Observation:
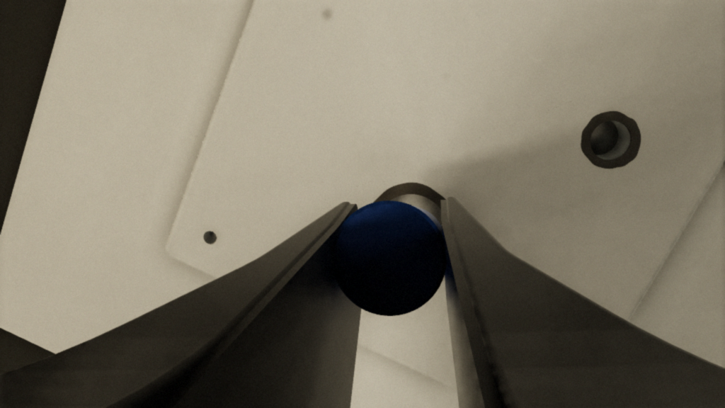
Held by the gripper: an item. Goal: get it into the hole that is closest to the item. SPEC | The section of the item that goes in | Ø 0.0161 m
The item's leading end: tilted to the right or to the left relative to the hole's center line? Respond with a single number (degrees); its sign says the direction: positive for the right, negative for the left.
1
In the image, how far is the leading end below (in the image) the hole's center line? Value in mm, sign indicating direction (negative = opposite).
0
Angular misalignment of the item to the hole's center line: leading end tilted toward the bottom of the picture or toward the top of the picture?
down
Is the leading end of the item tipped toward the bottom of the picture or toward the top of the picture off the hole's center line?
down
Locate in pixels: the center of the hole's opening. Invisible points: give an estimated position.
(410, 229)
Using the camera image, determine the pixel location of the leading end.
(409, 242)
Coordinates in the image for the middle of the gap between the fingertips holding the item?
(396, 216)
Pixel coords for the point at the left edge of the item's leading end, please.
(373, 240)
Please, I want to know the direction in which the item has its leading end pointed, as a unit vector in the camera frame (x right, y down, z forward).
[0.14, 0.02, 0.99]
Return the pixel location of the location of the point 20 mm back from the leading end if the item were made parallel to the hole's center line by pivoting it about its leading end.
(403, 270)
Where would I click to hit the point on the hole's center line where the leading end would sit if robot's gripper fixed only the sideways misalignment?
(408, 240)
